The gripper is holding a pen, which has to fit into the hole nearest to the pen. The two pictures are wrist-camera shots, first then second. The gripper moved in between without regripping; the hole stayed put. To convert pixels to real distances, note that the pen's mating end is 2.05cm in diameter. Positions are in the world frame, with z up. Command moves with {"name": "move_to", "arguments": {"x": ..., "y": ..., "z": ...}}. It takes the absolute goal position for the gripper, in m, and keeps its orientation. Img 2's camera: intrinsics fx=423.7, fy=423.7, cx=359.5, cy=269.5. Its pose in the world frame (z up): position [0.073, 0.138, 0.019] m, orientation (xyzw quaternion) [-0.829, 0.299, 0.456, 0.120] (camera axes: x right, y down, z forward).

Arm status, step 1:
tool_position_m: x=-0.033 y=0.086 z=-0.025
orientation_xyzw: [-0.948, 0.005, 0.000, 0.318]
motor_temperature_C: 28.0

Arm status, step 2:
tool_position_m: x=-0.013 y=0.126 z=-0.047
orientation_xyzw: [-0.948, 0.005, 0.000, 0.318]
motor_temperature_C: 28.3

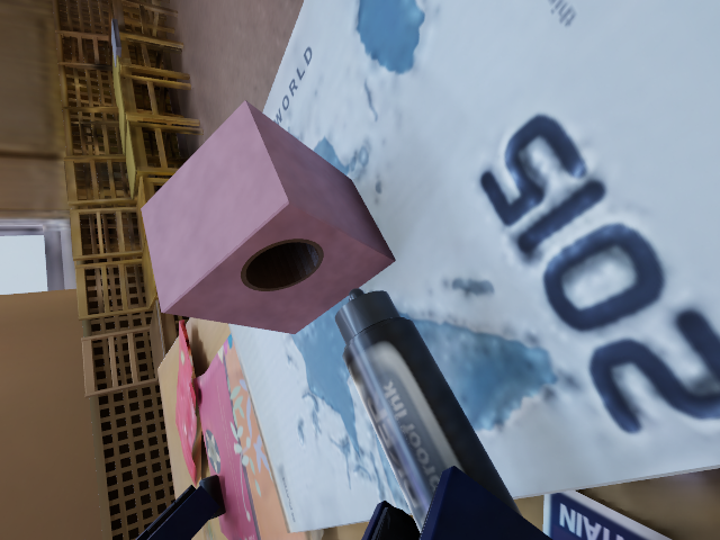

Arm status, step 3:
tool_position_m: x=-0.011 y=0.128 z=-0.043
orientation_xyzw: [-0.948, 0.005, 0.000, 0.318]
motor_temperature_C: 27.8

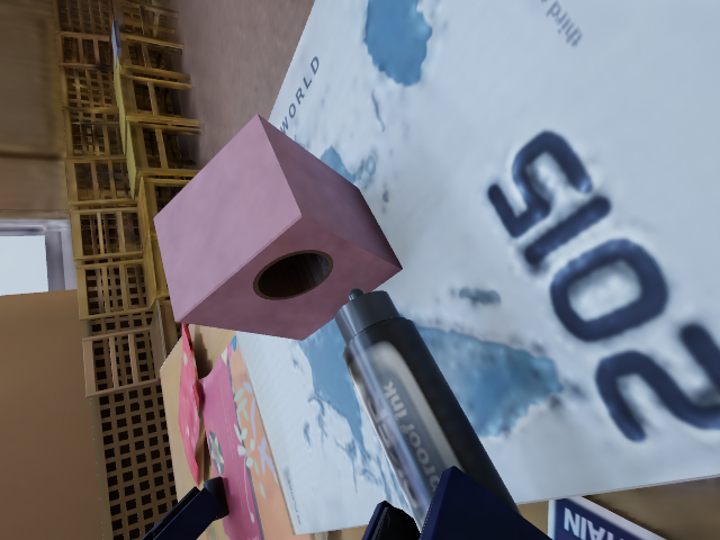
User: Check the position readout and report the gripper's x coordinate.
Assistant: -0.011
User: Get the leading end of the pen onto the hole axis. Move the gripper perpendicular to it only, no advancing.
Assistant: {"name": "move_to", "arguments": {"x": -0.022, "y": 0.128, "z": -0.034}}
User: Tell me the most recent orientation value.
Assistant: [-0.948, 0.005, 0.000, 0.318]
